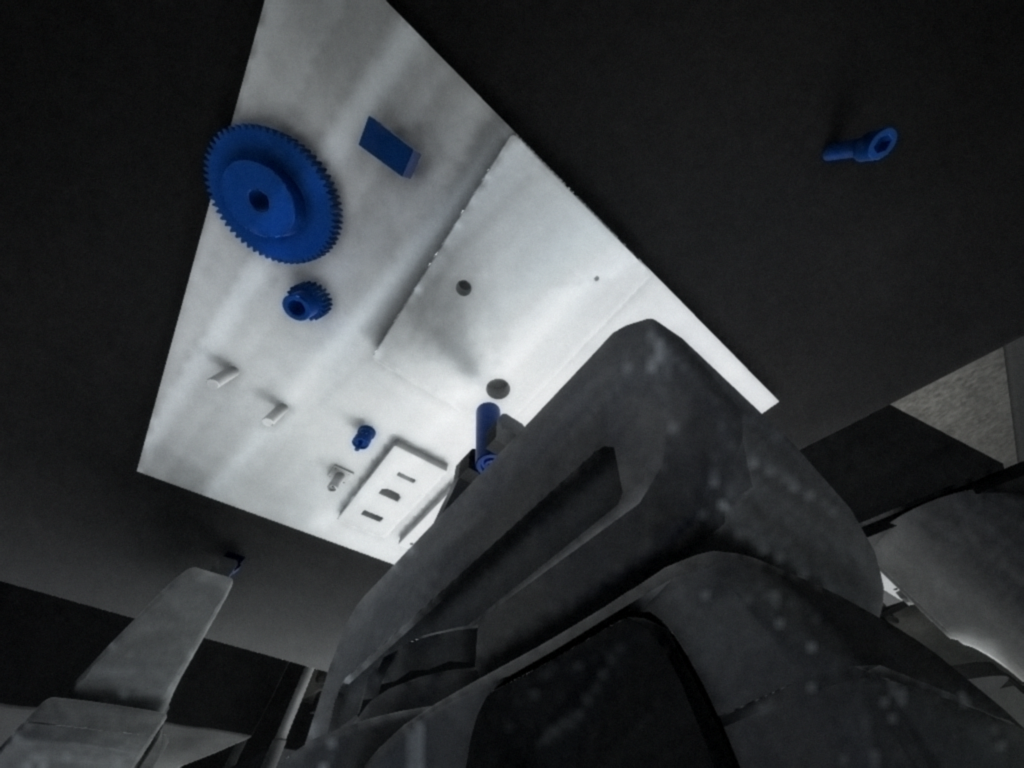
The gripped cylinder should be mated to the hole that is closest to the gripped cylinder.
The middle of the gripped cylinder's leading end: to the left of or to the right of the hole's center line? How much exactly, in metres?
0.0060 m left
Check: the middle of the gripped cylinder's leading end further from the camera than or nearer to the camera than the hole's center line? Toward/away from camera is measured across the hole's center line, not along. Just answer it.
further
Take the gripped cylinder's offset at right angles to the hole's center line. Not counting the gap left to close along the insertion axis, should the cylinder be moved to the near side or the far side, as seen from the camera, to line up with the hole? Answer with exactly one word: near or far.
near
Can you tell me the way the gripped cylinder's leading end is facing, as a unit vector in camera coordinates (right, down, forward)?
[-0.09, -0.49, 0.86]
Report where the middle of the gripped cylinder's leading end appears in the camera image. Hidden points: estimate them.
(488, 411)
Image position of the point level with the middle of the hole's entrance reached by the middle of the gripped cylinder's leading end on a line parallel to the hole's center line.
(489, 396)
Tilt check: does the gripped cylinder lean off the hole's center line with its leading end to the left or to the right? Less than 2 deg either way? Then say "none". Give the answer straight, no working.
left
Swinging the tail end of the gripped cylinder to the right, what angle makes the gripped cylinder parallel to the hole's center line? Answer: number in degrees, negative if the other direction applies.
-4
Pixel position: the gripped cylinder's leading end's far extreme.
(487, 421)
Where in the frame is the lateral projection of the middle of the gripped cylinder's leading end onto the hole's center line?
(497, 404)
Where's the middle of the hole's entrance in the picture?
(498, 389)
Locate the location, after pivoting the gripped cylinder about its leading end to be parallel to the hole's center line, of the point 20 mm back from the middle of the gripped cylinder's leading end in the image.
(486, 431)
